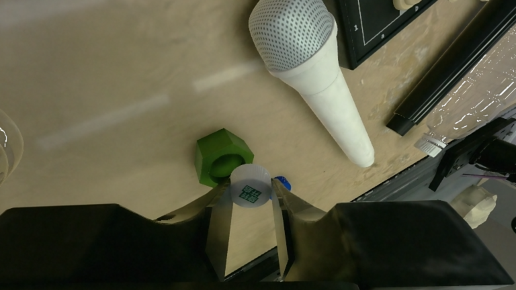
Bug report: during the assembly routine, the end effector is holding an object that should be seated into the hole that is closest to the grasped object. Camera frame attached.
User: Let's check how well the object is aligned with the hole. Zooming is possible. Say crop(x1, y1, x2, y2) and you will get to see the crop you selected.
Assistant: crop(190, 110, 290, 210)
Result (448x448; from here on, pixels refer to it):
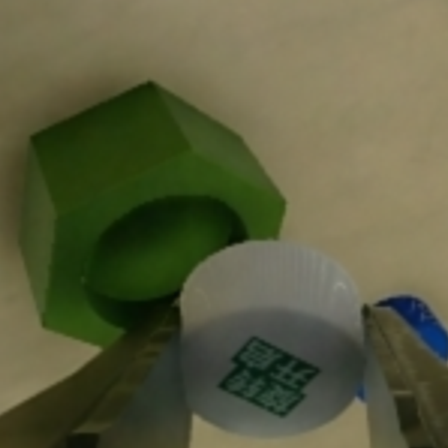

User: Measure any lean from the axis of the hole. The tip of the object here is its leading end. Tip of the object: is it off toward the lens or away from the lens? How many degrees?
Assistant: Away from the lens, 8.8°

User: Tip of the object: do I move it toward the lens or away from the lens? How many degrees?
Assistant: Toward the lens, 8.8°

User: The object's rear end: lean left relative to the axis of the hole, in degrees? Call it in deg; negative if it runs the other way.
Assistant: 21.1

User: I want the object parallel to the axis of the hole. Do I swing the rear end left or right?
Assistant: Right

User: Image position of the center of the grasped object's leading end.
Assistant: (269, 309)

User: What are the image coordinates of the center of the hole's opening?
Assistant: (169, 265)

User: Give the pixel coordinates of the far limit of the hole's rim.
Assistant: (198, 317)

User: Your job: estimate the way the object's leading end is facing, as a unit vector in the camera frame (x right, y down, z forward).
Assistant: [-0.02, -0.55, 0.84]

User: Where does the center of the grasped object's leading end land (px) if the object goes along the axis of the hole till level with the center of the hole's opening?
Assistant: (226, 234)
